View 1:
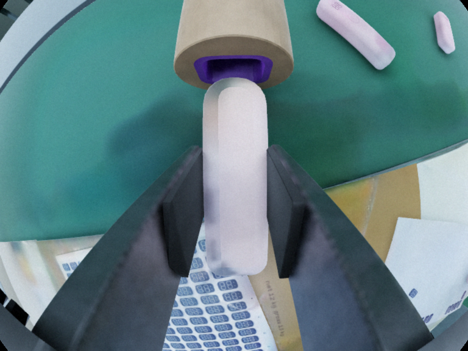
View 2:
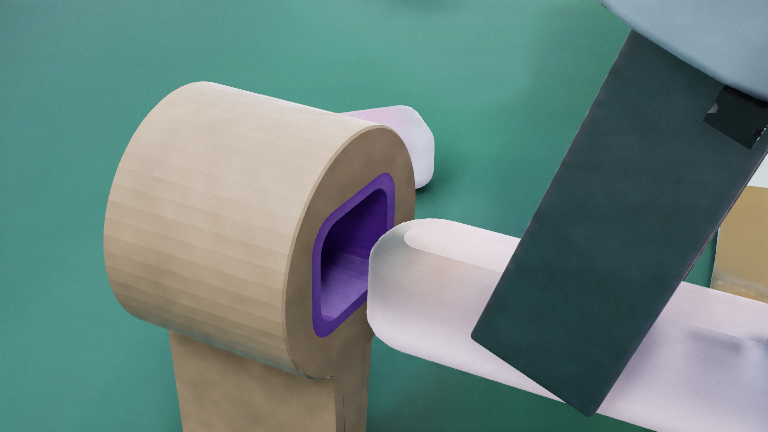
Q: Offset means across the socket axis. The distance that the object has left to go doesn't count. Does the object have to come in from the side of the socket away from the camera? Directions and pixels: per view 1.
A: Yes
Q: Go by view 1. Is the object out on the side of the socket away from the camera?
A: Yes
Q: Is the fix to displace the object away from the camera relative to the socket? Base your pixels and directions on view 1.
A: No
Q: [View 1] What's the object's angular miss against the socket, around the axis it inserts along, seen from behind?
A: 4 degrees clockwise
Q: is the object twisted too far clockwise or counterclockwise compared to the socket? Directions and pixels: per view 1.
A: clockwise
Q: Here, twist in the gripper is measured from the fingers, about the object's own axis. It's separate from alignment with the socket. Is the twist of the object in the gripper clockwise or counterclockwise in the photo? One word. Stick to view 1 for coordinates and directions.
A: clockwise
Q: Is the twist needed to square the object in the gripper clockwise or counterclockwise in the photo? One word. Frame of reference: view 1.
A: counterclockwise
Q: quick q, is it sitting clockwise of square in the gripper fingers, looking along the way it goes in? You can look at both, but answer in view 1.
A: yes
